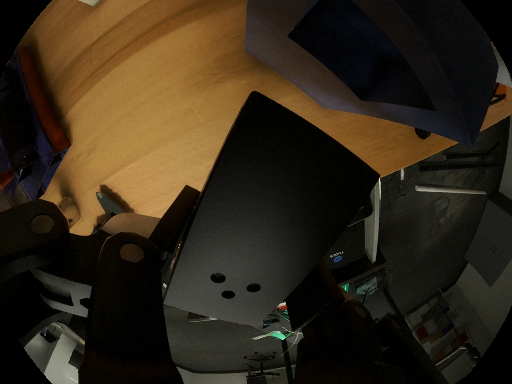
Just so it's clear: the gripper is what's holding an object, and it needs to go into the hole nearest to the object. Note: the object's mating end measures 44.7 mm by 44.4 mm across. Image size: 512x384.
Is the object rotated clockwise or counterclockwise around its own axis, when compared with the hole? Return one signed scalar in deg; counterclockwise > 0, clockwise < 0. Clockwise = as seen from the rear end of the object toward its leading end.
0

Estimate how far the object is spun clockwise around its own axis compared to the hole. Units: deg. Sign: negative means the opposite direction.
0

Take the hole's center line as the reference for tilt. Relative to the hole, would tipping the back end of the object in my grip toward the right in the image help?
No

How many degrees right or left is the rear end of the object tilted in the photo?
7° right.

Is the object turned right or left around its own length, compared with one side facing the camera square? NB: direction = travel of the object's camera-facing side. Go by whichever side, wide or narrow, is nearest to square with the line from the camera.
right
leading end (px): (304, 127)
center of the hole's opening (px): (353, 60)
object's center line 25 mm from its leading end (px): (269, 186)
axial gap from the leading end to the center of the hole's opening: 34.1 mm
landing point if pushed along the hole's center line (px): (354, 59)
